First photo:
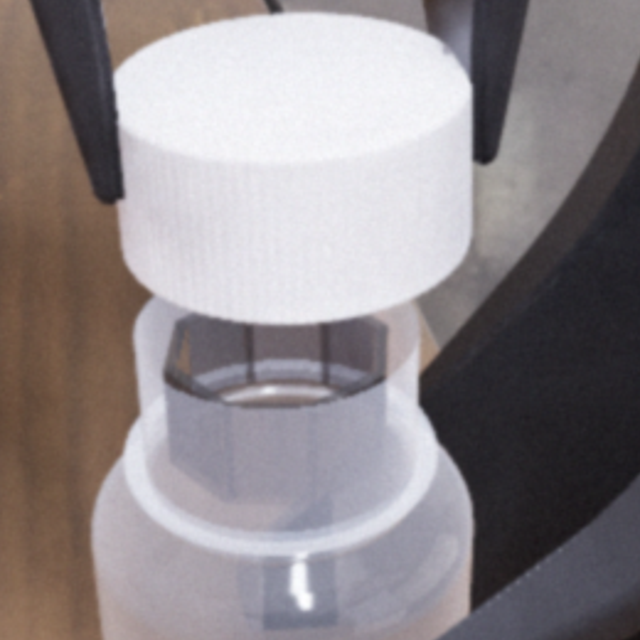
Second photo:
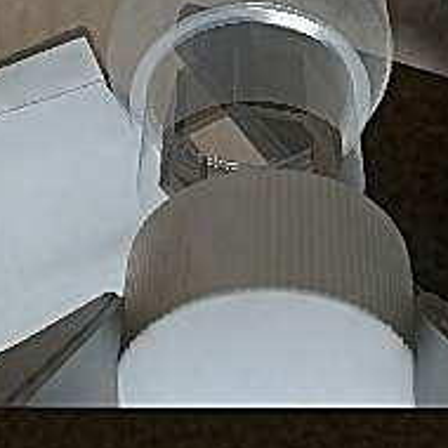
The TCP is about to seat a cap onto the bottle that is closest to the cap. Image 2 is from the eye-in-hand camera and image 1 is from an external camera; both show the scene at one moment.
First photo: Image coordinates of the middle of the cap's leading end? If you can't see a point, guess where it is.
(297, 233)
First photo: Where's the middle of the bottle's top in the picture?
(277, 346)
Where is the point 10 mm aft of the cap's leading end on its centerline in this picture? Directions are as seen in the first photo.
(293, 148)
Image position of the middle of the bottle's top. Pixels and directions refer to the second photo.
(250, 174)
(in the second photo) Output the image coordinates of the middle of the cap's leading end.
(268, 273)
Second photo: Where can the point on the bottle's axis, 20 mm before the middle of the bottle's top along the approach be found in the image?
(250, 294)
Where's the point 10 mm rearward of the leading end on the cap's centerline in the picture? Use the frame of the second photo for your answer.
(268, 340)
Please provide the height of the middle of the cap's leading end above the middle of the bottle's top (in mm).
15.2
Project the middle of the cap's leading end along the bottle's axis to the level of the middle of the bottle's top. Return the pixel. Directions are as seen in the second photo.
(267, 184)
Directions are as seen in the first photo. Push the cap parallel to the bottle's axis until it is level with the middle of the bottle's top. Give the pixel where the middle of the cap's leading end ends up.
(301, 352)
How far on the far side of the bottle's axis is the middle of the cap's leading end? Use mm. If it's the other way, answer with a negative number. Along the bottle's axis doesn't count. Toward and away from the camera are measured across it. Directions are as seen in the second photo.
+2.0
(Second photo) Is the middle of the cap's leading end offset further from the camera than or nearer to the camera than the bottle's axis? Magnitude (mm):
2.0 mm further
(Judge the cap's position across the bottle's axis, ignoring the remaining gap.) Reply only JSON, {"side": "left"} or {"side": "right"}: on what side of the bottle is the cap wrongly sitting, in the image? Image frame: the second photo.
{"side": "right"}
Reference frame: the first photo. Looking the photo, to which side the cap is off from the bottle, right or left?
Right
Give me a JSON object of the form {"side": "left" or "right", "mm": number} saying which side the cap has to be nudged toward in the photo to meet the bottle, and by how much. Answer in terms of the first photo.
{"side": "left", "mm": 2.6}
